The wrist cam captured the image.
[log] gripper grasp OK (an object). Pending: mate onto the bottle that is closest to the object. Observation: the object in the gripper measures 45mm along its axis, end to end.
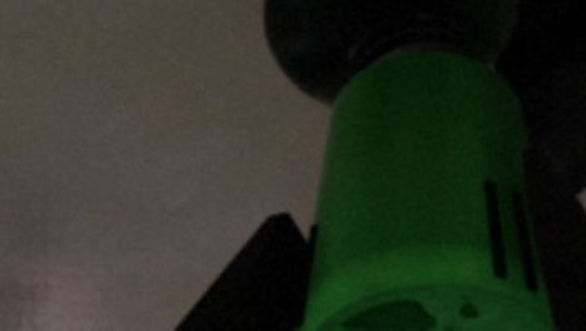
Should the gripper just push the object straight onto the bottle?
Not yet. Tilt the object's back end 10° right and 6° away from the camera, pivoting on its leading end. Shift the object 2 mm away from the camera. Then slide it straight on.

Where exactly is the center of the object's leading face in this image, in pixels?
(426, 128)

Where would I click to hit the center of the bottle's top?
(418, 94)

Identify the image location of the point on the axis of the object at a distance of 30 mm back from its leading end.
(429, 266)

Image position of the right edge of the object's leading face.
(522, 111)

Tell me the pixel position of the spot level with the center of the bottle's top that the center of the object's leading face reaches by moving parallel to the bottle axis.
(415, 89)

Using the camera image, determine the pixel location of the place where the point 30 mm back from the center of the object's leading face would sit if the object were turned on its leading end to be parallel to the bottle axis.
(466, 270)

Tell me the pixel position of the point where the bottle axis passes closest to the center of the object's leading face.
(429, 133)

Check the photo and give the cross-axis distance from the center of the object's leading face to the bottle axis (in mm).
2 mm
